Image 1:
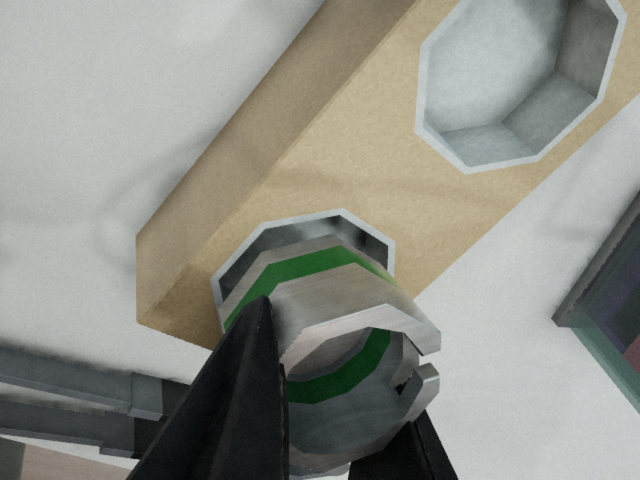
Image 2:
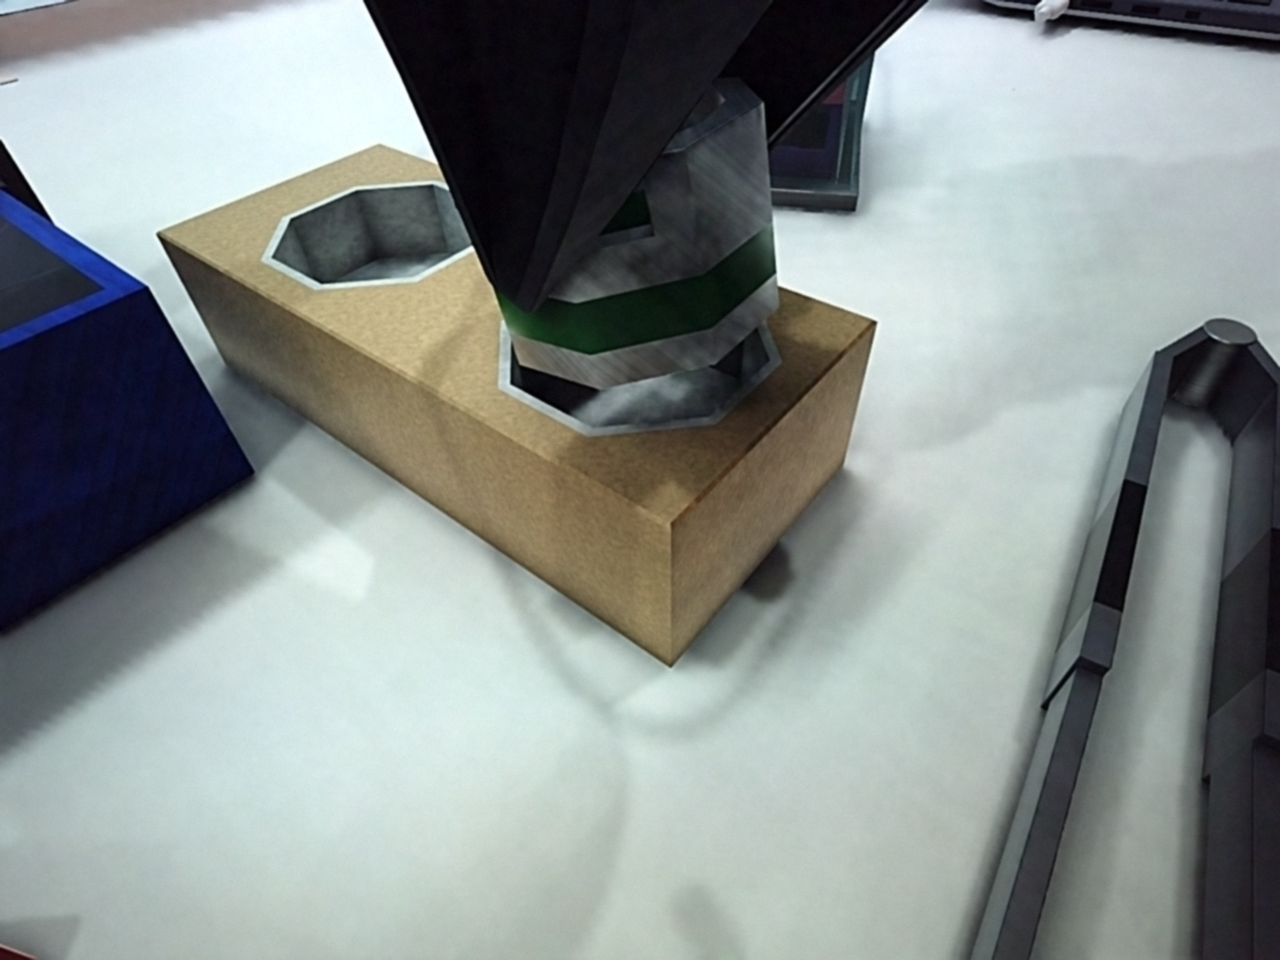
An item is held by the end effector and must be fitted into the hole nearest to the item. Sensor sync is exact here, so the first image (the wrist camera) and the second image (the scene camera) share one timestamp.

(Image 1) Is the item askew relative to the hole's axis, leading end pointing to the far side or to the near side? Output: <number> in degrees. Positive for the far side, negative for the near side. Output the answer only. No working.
7

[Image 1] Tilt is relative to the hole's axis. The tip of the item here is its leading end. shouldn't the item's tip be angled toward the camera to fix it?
yes

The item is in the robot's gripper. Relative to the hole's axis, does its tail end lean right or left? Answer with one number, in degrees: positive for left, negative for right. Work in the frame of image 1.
-8

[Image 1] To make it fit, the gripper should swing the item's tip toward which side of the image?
Right

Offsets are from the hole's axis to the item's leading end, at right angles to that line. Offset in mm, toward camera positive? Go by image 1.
-0.8 mm

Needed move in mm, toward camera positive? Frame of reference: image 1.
0.8 mm
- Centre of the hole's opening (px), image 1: x=307, y=288
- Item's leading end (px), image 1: x=305, y=312
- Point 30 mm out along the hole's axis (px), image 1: x=339, y=380
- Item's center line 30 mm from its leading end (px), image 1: x=352, y=394
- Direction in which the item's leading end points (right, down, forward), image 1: [-0.34, -0.46, 0.82]
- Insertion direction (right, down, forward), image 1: [-0.25, -0.60, 0.76]
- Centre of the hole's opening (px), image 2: x=635, y=341
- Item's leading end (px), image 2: x=643, y=312
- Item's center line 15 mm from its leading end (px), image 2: x=624, y=224
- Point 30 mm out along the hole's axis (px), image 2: x=628, y=168
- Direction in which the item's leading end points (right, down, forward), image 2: [0.19, 0.75, 0.64]
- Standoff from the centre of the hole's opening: 7.1 mm
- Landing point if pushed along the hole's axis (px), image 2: x=644, y=348
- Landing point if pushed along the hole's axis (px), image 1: x=299, y=293
